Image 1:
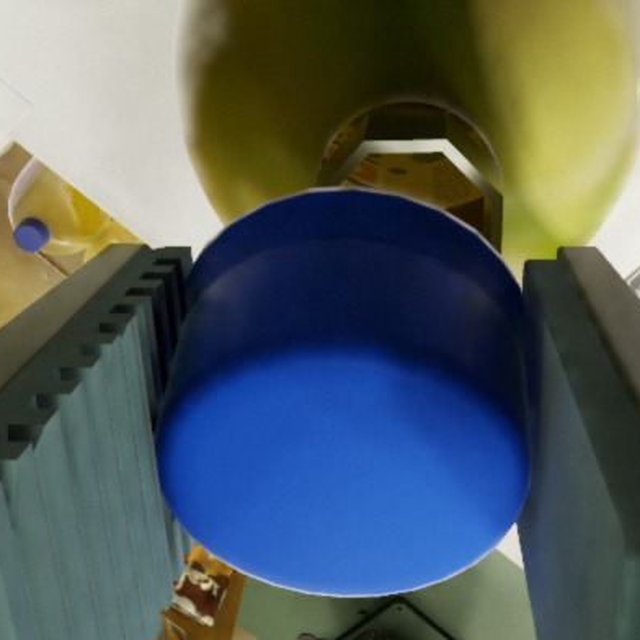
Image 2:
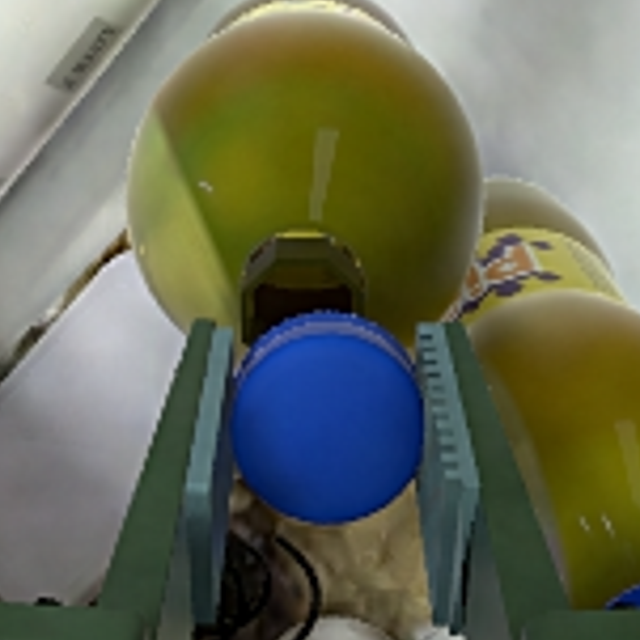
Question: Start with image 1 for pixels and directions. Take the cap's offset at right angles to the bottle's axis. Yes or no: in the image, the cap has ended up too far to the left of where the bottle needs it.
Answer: Yes
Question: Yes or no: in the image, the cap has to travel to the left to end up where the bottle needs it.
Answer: No
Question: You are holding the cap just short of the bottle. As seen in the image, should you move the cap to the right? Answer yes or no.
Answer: Yes
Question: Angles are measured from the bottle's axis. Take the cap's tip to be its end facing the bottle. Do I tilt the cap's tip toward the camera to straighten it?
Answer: No.
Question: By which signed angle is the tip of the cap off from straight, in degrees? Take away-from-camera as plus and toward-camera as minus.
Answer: -13°
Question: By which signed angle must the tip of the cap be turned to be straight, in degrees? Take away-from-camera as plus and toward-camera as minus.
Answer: +13°
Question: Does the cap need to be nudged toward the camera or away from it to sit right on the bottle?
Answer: Away from it
